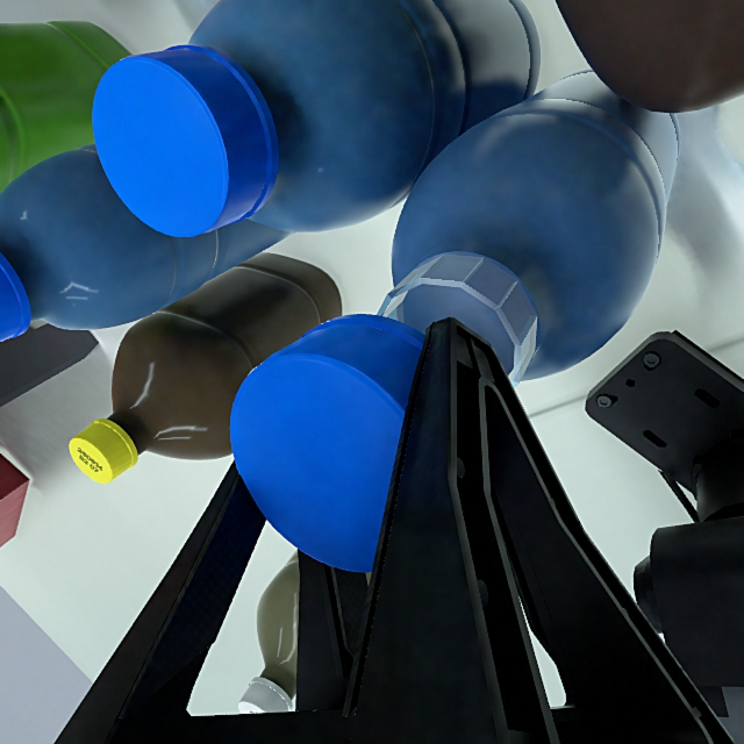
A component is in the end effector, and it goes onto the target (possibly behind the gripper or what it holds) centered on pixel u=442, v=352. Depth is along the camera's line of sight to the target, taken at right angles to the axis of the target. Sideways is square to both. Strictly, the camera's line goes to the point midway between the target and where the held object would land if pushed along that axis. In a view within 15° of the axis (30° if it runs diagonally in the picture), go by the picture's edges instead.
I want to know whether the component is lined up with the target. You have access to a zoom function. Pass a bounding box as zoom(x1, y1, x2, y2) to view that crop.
zoom(230, 240, 630, 640)
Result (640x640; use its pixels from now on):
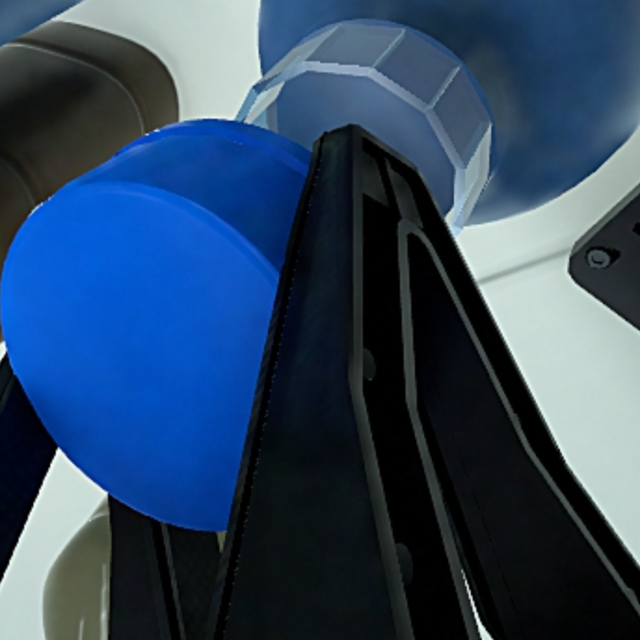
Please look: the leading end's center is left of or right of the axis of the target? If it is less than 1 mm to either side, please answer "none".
Left
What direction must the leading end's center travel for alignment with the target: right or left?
Right
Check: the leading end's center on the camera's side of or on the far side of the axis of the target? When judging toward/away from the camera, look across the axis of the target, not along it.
Far side
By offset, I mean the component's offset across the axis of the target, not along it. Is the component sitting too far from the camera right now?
Yes
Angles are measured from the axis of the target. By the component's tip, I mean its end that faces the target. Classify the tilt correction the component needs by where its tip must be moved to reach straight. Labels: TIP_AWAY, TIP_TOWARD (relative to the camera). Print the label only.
TIP_TOWARD
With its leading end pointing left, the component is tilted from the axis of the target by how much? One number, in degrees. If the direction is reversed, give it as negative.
-7
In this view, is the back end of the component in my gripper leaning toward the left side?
Yes
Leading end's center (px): x=234, y=293
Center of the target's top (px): x=339, y=180
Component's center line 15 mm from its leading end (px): x=168, y=350
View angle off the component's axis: 39°
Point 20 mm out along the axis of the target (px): x=285, y=252
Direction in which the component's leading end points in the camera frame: [0.48, -0.34, 0.81]
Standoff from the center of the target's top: 29.7 mm
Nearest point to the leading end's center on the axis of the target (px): x=253, y=294
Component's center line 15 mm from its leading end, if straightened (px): x=174, y=369
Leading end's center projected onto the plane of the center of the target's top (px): x=322, y=180
